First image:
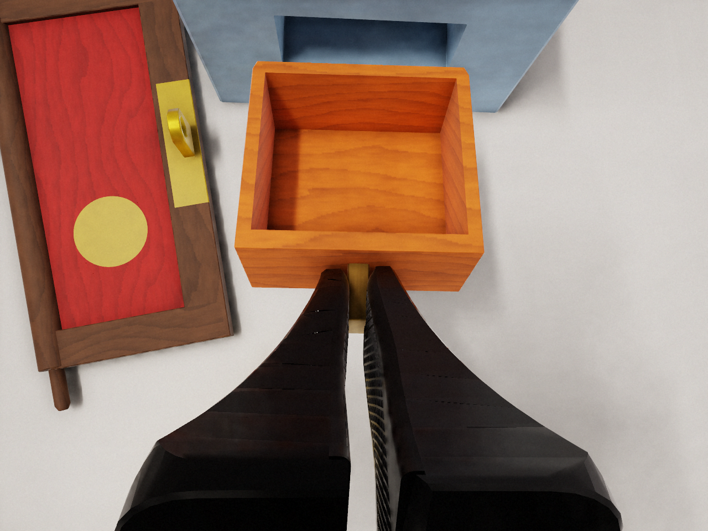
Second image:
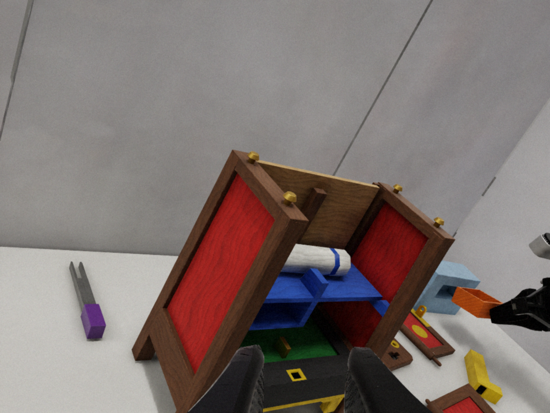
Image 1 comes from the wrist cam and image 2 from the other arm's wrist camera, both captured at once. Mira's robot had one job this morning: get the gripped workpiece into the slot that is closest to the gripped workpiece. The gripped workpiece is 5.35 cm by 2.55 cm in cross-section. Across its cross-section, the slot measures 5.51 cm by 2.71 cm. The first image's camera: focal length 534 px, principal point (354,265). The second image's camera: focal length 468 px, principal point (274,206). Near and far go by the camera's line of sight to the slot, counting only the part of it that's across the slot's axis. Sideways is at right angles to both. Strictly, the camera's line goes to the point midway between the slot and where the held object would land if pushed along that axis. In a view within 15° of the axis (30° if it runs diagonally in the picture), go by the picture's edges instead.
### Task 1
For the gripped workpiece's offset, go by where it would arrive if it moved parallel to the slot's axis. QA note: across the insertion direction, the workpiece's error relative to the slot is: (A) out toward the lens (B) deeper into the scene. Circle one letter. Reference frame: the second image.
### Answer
A
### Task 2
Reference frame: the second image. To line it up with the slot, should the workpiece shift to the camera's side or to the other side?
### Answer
the other side
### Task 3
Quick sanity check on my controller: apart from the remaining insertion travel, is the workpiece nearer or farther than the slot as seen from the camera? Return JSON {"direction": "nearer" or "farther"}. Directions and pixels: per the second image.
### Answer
{"direction": "nearer"}
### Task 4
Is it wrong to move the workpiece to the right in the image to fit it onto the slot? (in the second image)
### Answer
Yes
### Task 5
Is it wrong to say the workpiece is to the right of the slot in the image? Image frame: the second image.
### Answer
No
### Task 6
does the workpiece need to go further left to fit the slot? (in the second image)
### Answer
yes
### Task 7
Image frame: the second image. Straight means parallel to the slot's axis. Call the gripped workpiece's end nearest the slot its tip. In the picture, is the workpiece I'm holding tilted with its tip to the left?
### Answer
Yes
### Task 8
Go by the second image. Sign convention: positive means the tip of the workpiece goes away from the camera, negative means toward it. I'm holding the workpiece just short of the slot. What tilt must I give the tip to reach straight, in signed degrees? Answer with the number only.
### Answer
-6
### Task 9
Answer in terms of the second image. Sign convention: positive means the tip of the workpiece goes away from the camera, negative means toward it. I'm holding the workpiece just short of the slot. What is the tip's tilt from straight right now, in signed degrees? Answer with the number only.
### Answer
6
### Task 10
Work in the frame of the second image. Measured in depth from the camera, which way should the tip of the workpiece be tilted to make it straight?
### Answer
Toward the camera
